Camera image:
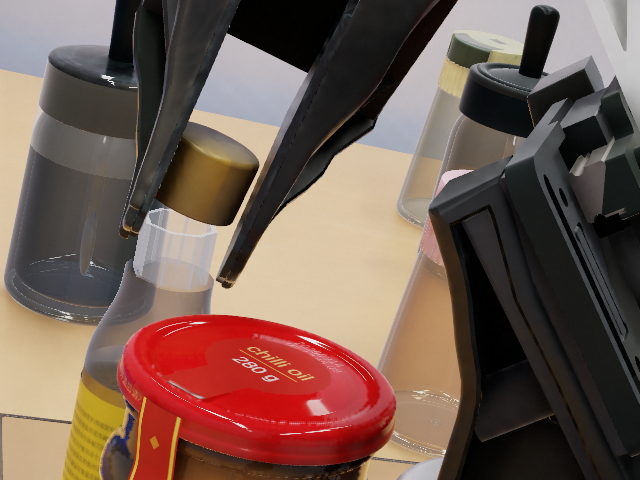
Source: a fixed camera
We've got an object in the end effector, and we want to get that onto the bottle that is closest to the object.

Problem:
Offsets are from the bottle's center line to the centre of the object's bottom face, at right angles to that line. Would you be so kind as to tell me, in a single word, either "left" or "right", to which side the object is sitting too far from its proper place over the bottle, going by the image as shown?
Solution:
right

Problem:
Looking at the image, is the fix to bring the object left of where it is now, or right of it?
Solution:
The fix is to bring it left.

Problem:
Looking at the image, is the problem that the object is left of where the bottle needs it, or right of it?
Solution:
It's right of it.

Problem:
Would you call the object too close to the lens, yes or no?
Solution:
No

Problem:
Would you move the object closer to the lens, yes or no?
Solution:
Yes

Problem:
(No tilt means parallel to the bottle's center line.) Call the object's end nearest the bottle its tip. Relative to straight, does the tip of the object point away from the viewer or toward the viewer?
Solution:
toward

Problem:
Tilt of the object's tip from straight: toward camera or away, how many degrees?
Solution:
Toward, 2°

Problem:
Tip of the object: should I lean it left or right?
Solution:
Right.
